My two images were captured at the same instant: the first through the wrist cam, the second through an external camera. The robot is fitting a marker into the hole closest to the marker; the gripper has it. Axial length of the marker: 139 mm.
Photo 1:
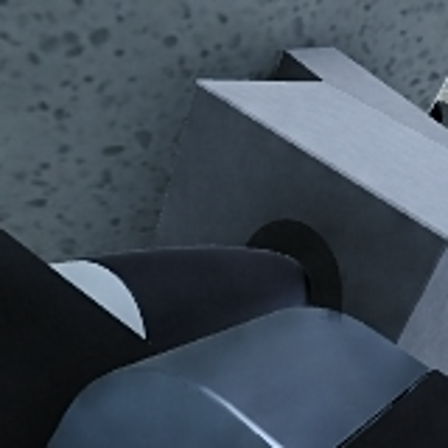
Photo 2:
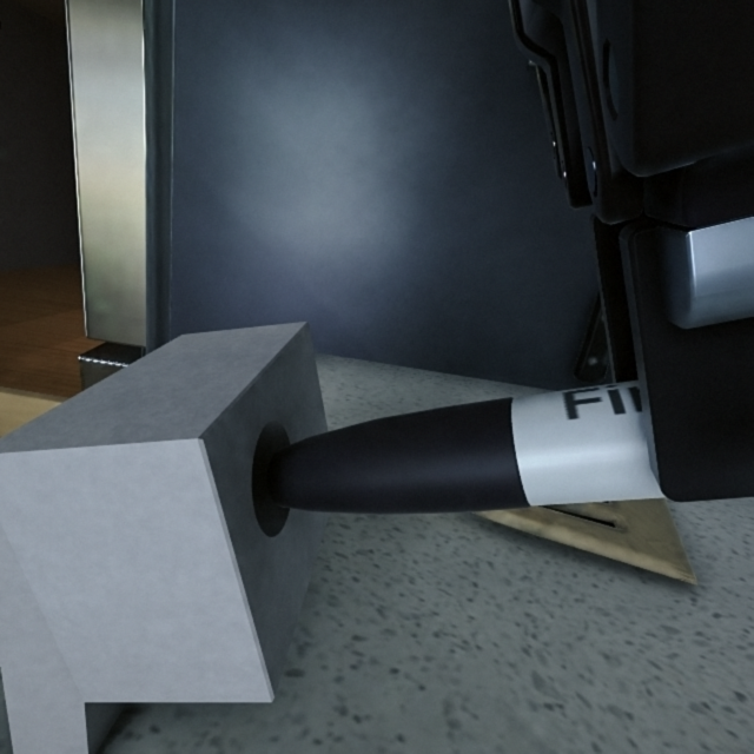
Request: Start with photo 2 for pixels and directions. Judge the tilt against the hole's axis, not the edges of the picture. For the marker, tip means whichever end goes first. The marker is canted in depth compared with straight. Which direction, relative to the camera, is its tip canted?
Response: Away from the camera
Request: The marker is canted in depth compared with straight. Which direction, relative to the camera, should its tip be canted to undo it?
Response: Toward the camera
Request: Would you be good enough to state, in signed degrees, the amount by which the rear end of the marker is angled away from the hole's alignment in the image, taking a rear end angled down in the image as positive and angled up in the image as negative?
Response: -2.5°
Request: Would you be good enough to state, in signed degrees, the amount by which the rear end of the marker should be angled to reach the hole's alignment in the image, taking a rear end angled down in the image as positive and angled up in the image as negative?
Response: +2.5°
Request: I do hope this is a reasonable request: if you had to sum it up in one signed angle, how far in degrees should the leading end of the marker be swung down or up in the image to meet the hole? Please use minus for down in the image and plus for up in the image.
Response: +2.5°
